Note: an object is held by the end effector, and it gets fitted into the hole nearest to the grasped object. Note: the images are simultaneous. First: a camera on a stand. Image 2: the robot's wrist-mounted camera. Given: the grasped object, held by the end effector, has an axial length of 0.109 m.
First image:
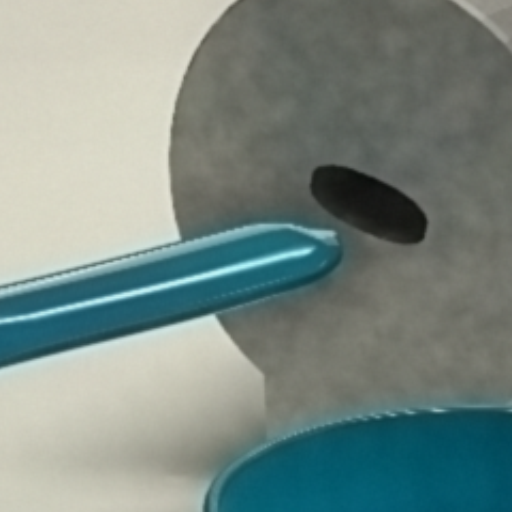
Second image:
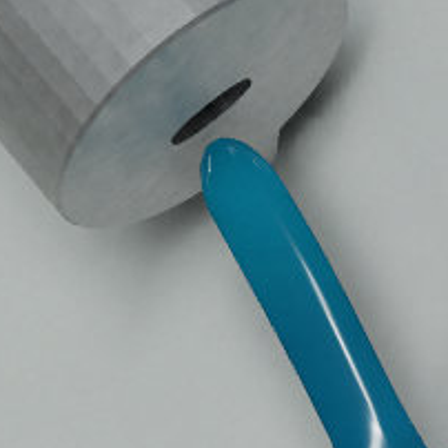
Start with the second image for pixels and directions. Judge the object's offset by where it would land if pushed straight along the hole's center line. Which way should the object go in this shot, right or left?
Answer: It should go right.
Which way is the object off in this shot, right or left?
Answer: It's off to the left.
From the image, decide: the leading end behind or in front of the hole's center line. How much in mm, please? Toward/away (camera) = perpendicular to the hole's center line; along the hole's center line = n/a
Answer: 4.3 mm behind
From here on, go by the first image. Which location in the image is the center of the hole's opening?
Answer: (368, 204)
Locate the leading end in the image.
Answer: (331, 239)
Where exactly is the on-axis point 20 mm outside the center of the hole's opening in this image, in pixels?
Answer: (262, 255)
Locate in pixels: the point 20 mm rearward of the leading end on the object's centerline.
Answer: (194, 275)
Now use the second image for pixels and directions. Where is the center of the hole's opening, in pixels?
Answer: (211, 111)
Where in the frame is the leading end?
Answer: (216, 142)
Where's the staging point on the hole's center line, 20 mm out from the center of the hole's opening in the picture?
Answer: (300, 217)
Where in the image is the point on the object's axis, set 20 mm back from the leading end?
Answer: (279, 260)
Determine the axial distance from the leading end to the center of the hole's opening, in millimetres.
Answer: 2.3
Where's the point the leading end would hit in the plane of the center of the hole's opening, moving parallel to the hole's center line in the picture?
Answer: (206, 130)
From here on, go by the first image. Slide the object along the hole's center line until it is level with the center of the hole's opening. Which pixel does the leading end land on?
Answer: (343, 233)
